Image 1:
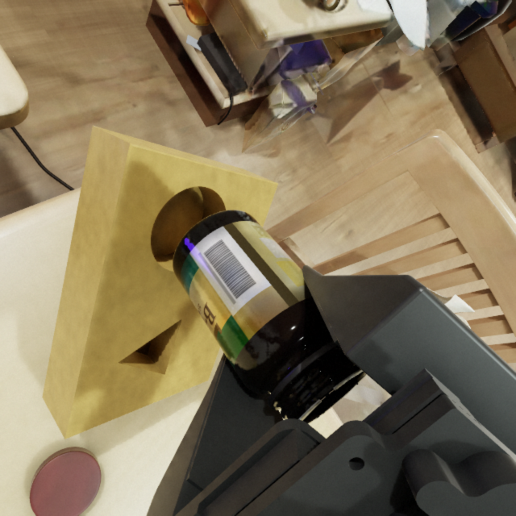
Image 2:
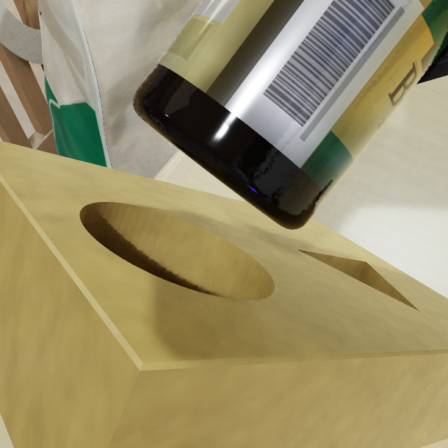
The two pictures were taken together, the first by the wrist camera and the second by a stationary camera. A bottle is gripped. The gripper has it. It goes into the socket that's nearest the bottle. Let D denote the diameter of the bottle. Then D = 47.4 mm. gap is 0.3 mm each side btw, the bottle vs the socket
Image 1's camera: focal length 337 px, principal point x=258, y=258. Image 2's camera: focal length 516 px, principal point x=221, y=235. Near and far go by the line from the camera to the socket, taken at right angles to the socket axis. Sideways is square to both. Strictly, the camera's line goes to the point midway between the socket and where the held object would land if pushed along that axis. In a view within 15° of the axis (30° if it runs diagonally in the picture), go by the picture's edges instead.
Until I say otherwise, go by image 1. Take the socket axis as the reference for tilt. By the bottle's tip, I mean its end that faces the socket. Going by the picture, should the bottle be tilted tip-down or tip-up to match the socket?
tip-down

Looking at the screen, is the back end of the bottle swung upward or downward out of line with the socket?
downward

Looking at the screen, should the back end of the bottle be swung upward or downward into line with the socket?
upward
